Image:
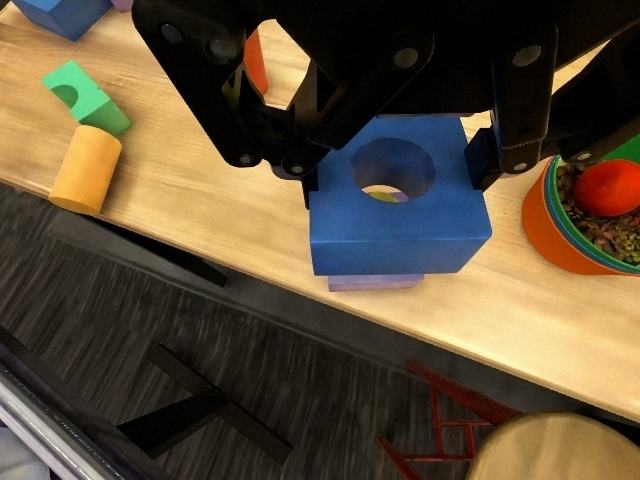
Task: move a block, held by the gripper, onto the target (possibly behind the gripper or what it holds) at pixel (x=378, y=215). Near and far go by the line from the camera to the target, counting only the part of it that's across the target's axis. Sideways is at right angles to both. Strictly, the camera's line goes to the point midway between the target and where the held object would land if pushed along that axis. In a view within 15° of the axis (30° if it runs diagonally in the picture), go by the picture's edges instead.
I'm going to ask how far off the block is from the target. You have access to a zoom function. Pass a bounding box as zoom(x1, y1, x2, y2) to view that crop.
zoom(250, 110, 480, 340)
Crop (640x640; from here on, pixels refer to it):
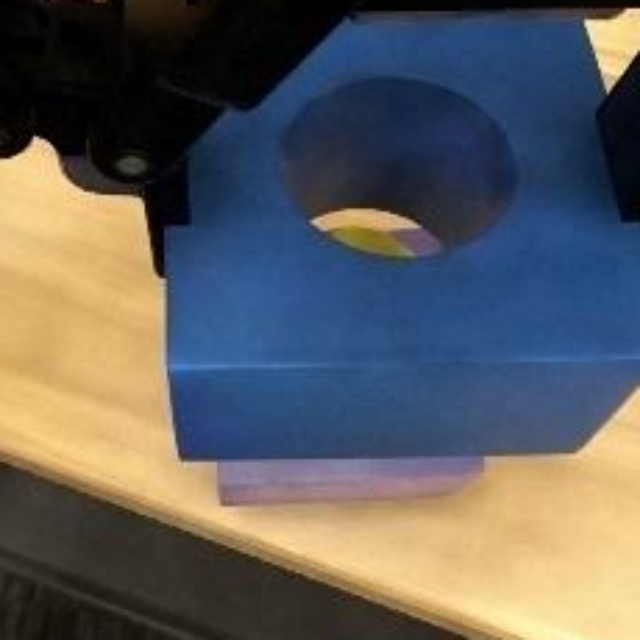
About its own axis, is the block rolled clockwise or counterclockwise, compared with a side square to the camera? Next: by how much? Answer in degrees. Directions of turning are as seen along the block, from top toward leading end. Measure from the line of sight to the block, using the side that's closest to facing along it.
counterclockwise, 18 degrees
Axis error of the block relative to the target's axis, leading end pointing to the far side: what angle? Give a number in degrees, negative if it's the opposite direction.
-8
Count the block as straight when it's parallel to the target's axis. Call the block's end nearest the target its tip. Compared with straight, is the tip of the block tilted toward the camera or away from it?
The tip is tilted 8° toward the camera.
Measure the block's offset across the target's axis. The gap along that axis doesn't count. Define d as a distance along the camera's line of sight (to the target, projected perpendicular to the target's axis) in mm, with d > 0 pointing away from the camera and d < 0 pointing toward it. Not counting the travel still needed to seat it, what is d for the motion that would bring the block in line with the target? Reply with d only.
15.5
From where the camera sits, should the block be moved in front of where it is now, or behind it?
behind
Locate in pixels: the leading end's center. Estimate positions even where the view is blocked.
[363, 284]
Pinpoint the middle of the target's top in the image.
[357, 293]
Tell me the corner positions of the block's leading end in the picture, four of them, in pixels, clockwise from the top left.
[178, 146], [517, 136], [592, 455], [177, 463]
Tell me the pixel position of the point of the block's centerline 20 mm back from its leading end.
[378, 225]
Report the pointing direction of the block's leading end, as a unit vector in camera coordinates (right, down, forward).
[0.03, 0.46, 0.89]
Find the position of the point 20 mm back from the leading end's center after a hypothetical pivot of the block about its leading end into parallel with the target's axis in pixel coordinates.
[380, 240]
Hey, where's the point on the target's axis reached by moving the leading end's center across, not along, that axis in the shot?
[386, 220]
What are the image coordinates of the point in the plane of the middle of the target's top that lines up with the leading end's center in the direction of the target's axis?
[338, 347]
